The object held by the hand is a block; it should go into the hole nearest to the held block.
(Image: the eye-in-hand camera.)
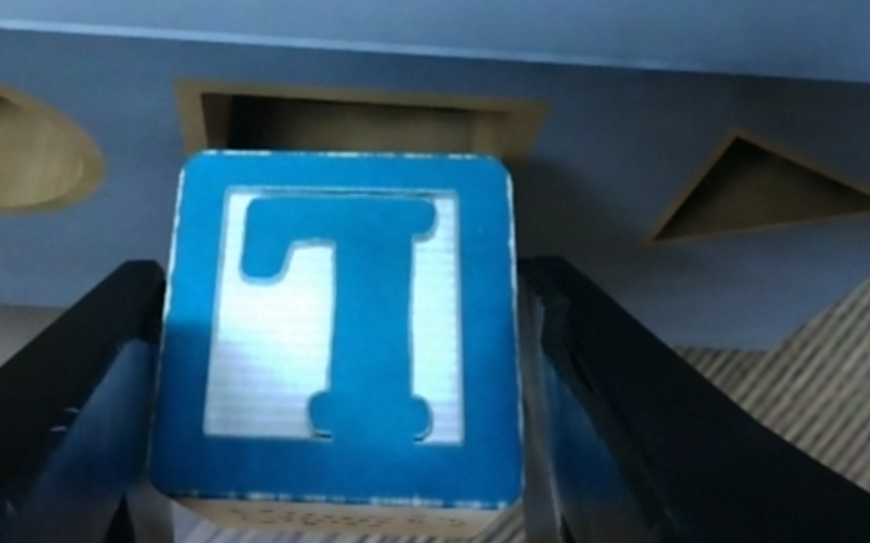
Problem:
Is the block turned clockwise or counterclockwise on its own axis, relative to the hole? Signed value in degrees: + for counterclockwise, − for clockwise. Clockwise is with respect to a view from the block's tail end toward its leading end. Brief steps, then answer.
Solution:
Across its leading end, its midline runs from (209, 206) to (490, 212)
Matched to the hole, that would run from (208, 202) to (489, 216)
So it's rolled about 5° counterclockwise
Final answer: 5
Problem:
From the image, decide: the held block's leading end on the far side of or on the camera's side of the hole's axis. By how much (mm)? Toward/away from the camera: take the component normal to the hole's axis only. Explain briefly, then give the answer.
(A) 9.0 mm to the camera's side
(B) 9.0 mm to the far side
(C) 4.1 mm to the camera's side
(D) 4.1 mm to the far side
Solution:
Leading end at (349, 209), hole at (351, 173)
Gap along the axis ≈ 6.4 mm
Pushed straight in, it lands at (351, 156)
Its miss has a component of 17.2 px towards the camera
Scale that way ≈ 4.15 px/mm
Offset = 17.2 / 4.15 = 4.1 mm
Final answer: C
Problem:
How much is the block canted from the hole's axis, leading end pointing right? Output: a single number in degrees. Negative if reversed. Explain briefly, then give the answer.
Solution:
Leading end at (349, 209)
30 mm back along its center line: (339, 516)
If it were straight, that would be at (335, 513)
The difference has a component of 3.6 px right
At about 11.02 px/mm, that's 3.6 / 11.02 = 0.3 mm
Its tail end leans asin(0.3 / 30) = 1° that way, so its leading end points left
Final answer: -1
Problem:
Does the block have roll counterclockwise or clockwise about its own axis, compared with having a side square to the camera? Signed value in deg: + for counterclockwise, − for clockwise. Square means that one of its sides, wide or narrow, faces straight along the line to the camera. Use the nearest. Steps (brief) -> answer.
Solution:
Across its leading end, its midline runs from (209, 206) to (490, 212)
Square to the camera, that would run from (208, 204) to (490, 214)
So it's rolled about 2° counterclockwise
Final answer: 2
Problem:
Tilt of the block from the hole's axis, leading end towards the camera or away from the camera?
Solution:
towards
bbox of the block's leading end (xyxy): [185, 147, 507, 258]
